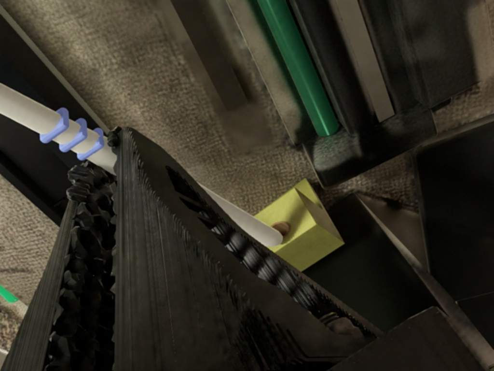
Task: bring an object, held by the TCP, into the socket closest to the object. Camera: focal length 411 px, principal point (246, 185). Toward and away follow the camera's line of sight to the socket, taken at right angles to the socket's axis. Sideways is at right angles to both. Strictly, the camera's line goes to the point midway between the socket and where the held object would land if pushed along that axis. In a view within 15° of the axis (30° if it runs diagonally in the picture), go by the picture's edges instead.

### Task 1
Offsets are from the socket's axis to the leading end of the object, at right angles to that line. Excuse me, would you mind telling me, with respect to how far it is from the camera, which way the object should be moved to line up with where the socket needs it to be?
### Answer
Farther from the camera
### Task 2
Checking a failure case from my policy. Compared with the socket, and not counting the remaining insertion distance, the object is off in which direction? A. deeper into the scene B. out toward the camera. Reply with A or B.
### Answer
B
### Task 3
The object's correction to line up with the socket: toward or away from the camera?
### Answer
Away
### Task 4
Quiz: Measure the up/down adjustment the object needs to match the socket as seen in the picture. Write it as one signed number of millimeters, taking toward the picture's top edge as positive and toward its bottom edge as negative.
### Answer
+4.4 mm
